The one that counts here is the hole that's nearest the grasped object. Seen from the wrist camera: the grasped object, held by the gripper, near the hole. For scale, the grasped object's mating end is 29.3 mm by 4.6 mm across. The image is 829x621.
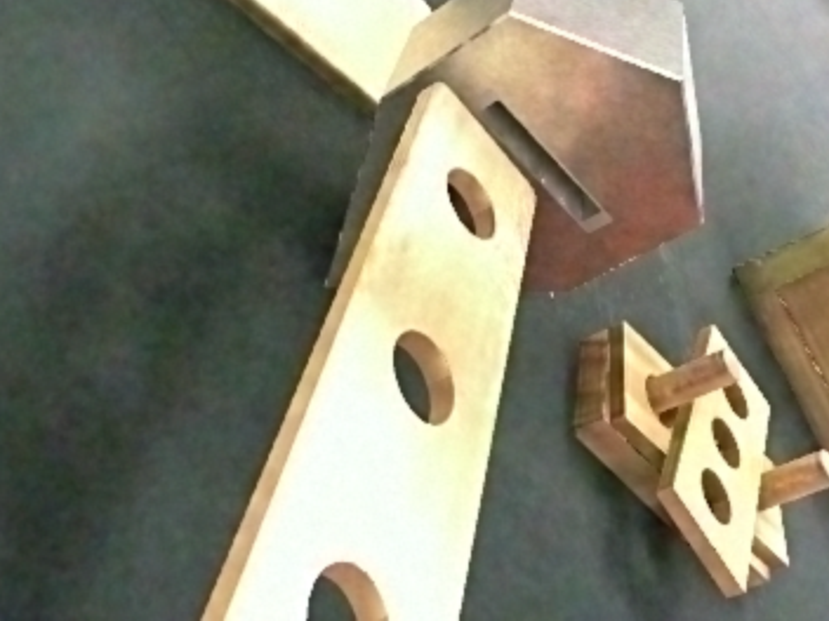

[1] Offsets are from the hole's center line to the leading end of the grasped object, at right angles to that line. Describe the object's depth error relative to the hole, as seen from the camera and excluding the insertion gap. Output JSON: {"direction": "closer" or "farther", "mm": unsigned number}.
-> {"direction": "closer", "mm": 3}

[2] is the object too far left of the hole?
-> yes

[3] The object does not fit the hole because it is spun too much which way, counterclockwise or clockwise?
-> clockwise

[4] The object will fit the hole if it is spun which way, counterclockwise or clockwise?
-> counterclockwise

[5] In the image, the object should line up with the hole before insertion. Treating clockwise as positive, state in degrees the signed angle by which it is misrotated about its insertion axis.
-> +2°

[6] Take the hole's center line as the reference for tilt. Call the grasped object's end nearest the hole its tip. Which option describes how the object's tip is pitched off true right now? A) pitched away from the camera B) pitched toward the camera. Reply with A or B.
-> A

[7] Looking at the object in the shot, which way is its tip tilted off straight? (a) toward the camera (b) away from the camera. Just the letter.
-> b
